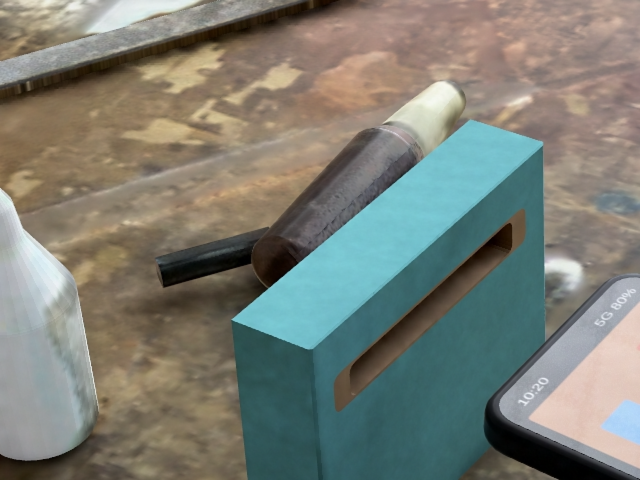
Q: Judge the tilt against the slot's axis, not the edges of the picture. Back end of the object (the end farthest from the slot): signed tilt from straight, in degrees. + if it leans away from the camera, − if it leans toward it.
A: 4°

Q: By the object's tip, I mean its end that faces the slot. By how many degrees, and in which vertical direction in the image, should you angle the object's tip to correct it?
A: 3° down

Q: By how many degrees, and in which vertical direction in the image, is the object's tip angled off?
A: 3° up

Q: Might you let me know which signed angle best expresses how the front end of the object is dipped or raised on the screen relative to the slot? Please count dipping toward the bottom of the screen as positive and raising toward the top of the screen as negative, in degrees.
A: -3°
